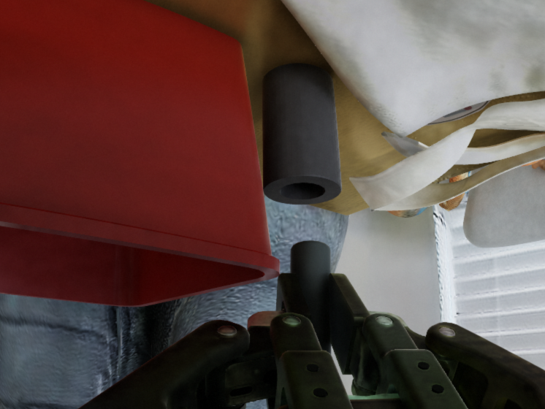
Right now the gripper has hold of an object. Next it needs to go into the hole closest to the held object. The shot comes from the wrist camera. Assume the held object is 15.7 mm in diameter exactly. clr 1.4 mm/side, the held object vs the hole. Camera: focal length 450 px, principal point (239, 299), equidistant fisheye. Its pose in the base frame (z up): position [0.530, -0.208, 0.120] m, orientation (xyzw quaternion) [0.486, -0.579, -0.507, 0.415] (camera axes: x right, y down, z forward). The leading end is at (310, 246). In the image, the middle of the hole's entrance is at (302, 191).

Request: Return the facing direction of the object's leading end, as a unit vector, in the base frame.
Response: [-0.11, -0.01, -0.99]
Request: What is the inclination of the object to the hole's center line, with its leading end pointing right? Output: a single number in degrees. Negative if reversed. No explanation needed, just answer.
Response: 0.8
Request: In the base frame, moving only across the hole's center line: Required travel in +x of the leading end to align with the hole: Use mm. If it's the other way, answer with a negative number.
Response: 0.1
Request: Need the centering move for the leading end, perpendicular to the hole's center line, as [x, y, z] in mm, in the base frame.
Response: [0.1, 2.6, 0.0]
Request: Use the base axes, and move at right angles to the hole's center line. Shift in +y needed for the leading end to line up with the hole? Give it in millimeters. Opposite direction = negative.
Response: 2.6
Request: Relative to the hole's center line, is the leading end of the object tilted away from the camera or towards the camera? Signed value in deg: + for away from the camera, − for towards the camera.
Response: 6.1
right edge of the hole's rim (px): (325, 191)
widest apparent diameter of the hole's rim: 46 px
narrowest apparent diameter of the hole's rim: 17 px
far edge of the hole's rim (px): (302, 199)
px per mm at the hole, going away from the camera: 0.9
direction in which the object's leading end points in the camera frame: [0.04, -0.97, 0.24]
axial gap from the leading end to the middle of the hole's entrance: 23.5 mm
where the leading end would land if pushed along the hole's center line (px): (308, 191)
